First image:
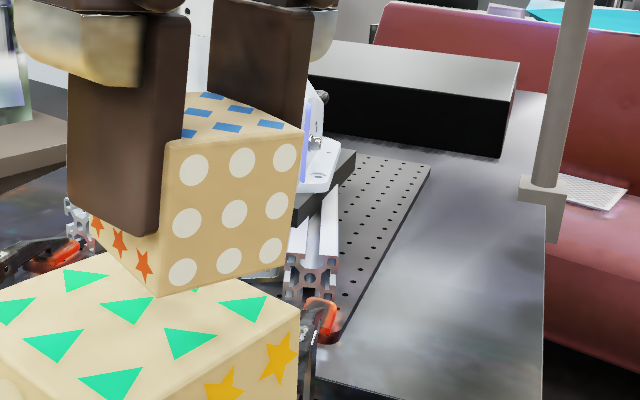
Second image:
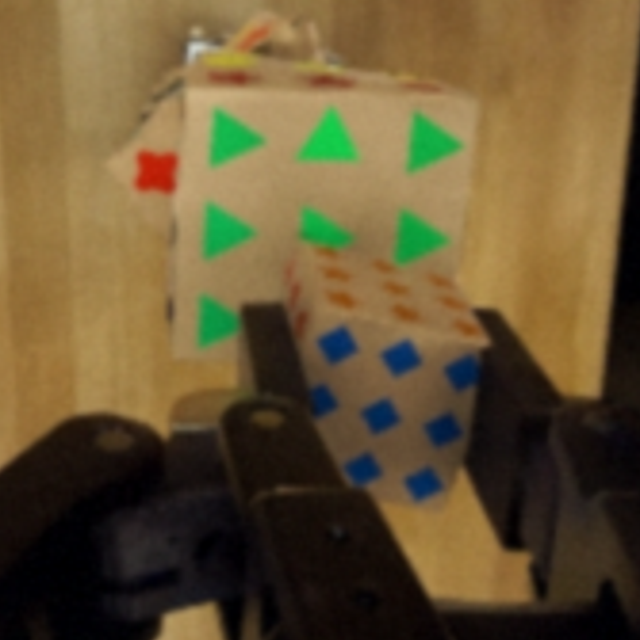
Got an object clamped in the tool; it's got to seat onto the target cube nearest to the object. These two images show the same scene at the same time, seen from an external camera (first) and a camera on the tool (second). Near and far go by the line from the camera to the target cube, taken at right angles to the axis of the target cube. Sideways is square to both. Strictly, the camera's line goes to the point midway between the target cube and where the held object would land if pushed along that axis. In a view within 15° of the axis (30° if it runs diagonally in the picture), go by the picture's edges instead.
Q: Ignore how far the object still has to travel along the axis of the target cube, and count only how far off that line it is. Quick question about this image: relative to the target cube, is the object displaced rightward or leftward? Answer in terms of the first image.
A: It's displaced rightward.
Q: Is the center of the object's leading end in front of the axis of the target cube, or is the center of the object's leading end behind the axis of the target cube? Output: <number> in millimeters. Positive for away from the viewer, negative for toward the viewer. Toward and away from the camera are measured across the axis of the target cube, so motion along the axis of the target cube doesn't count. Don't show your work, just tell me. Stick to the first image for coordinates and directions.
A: -7.1
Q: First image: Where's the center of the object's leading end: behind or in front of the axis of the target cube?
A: In front
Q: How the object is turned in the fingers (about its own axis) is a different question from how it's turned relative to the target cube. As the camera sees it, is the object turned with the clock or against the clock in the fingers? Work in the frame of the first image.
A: with
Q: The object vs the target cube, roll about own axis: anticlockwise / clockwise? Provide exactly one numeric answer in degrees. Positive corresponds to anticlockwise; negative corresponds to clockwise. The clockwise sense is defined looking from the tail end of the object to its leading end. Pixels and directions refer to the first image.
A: -12.0
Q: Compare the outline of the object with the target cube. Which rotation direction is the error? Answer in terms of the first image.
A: Clockwise
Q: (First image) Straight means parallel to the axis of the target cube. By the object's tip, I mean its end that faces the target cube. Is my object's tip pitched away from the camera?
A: Yes.
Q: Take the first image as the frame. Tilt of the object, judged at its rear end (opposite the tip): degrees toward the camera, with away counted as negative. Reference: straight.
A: 1.8°
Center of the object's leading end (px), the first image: x=186, y=250
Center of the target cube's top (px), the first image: x=128, y=306
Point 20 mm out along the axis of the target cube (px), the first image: x=125, y=224
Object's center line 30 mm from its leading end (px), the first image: x=197, y=112
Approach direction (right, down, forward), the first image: [-0.07, 0.93, 0.36]
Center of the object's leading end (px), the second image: x=351, y=332
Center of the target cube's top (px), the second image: x=320, y=235
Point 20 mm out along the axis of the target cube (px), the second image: x=331, y=265
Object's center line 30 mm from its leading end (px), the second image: x=381, y=414
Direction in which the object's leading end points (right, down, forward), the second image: [-0.01, -0.33, 0.94]
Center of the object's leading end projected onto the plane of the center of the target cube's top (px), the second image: x=340, y=302
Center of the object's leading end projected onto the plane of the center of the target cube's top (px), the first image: x=186, y=319
